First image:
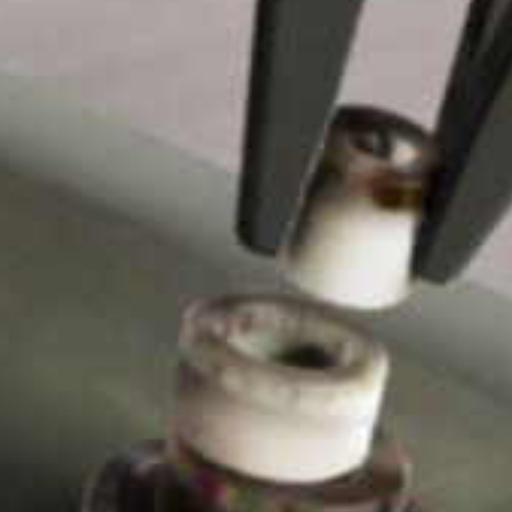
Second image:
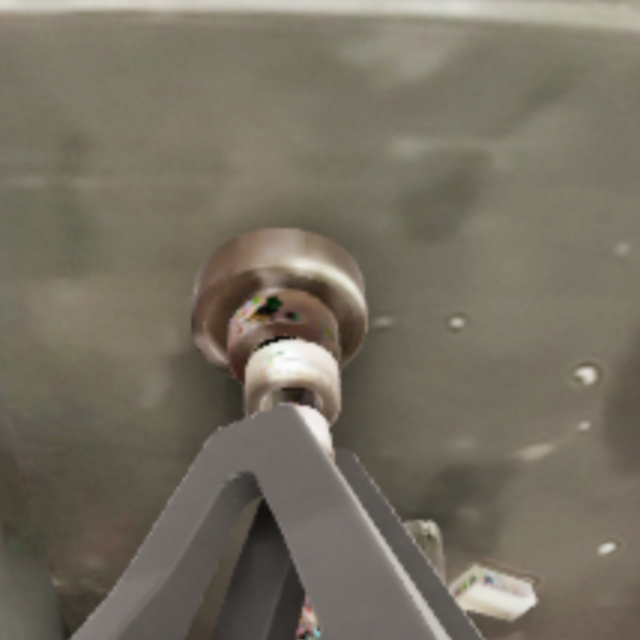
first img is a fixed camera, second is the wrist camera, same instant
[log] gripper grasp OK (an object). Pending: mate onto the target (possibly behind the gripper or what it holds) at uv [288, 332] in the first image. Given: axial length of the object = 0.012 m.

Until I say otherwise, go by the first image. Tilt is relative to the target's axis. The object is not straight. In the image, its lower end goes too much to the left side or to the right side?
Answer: left
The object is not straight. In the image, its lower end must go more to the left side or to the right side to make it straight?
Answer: right
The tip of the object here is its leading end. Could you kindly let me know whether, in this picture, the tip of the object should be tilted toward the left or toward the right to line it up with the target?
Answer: The tip should be tilted toward the right.
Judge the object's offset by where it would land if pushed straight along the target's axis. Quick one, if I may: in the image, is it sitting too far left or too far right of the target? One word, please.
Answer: right
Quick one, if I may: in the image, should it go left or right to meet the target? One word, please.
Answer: left
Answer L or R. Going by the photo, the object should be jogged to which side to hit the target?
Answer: L
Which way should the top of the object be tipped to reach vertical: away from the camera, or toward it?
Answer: away
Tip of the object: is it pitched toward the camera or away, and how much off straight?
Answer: Away, 5.7°
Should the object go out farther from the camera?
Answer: Yes
